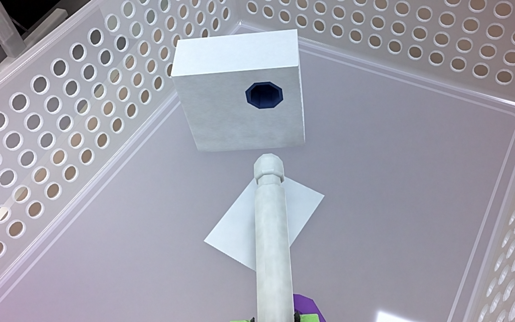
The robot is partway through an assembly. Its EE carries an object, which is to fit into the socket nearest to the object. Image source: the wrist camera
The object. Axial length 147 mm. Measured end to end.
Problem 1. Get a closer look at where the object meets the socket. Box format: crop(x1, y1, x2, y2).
crop(140, 40, 350, 250)
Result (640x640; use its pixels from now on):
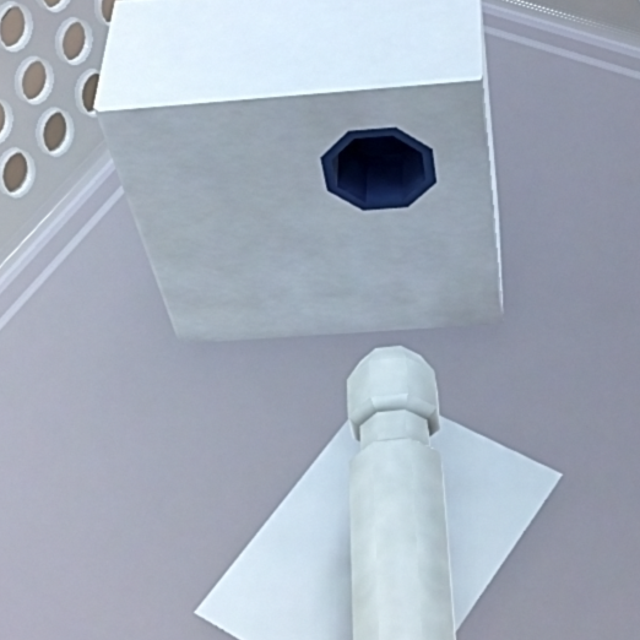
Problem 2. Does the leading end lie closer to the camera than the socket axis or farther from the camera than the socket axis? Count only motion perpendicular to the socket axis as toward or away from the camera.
Farther
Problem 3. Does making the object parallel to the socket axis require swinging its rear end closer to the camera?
No
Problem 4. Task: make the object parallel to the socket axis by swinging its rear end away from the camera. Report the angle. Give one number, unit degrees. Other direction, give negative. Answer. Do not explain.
2
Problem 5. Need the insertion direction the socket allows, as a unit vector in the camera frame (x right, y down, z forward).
[0.03, -0.79, 0.61]
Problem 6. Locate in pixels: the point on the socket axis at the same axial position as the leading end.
x=374, y=348
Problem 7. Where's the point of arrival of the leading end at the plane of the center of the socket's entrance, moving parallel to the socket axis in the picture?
x=394, y=186
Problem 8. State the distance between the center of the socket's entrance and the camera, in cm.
22.6 cm
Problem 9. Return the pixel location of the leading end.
x=391, y=364
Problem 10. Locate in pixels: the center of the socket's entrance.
x=378, y=170
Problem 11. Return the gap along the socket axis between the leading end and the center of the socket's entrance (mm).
34.7
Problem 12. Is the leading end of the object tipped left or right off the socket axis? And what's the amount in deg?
3 deg left
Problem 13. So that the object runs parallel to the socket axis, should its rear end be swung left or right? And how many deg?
3 deg left
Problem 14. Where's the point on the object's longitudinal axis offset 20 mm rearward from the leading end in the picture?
x=397, y=481
